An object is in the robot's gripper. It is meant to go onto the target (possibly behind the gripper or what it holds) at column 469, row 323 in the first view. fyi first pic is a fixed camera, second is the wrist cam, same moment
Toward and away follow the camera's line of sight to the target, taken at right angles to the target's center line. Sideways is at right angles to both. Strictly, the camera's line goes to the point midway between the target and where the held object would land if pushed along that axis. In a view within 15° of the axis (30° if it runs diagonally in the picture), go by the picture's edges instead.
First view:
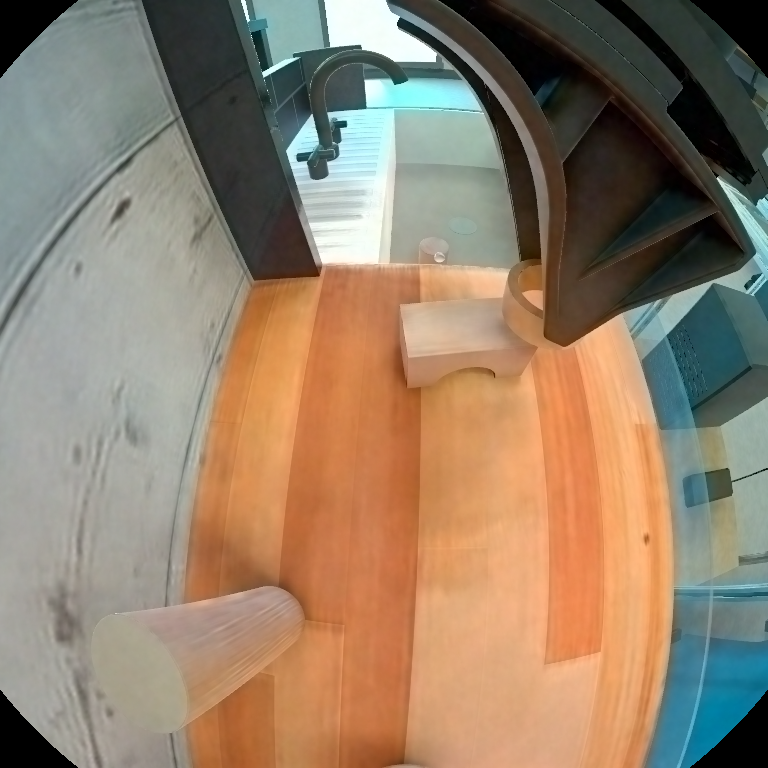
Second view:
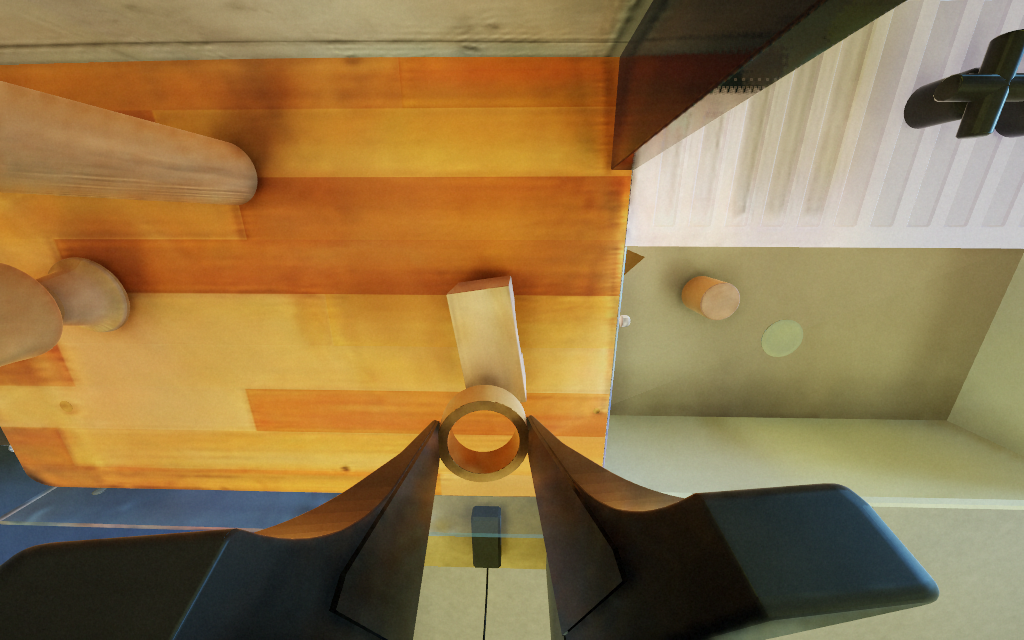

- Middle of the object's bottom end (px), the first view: [545, 314]
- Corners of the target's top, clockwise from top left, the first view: [398, 304], [520, 295], [540, 345], [407, 358]
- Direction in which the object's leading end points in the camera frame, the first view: [0.10, 0.53, 0.84]
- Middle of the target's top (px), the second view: [488, 351]
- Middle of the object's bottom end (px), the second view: [484, 423]
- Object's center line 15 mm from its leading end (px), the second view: [483, 442]
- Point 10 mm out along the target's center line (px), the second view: [486, 359]
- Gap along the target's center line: 12 mm
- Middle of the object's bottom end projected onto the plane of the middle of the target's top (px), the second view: [486, 409]
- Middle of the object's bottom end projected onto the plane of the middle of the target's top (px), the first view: [536, 329]
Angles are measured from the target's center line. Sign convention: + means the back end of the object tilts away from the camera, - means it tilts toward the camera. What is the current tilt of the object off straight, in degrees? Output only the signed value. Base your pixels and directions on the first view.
+4
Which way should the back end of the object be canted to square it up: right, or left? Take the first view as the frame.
It should be canted right.
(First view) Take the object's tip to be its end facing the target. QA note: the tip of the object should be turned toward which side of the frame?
Left
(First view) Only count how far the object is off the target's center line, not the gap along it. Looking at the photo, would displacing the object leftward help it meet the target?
Yes
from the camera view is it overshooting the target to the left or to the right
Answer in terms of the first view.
to the right
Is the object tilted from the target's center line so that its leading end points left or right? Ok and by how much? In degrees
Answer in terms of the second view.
Left, 5 deg
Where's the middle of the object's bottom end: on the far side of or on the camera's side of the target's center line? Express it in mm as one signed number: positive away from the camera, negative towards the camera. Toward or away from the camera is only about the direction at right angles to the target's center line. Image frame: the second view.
32
